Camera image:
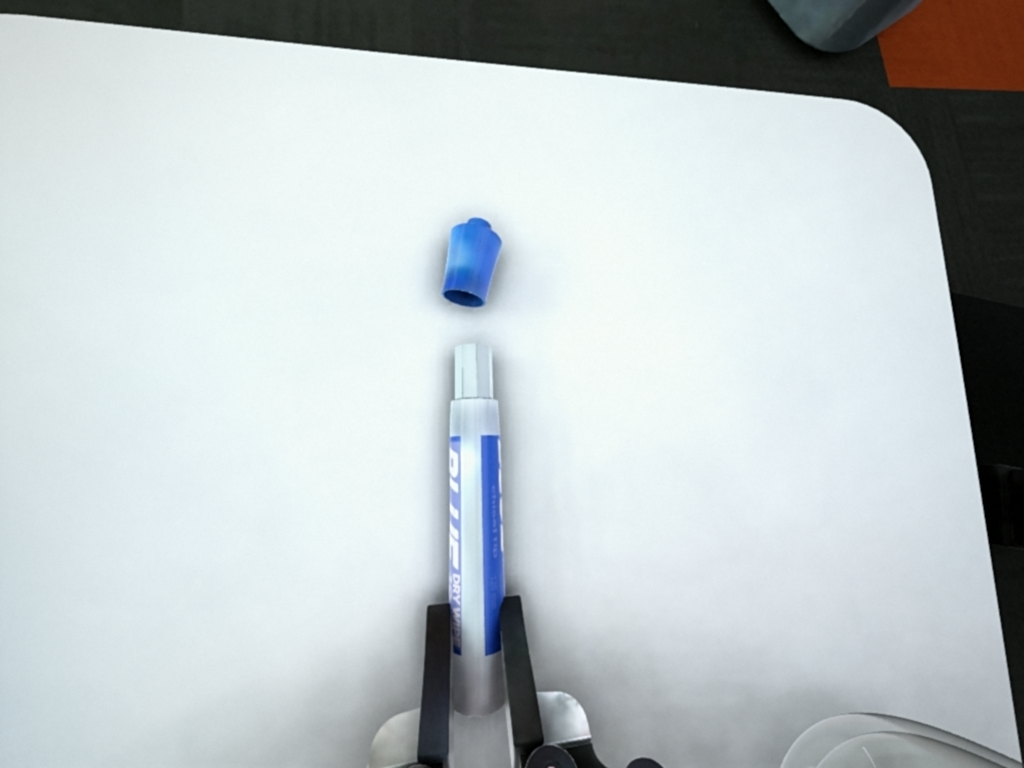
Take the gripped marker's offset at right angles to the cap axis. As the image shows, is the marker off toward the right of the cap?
Yes
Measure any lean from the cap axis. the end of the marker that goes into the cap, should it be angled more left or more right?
right
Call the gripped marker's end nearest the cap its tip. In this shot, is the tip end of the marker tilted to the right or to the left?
It's tilted to the left.
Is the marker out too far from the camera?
Yes
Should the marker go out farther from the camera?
No
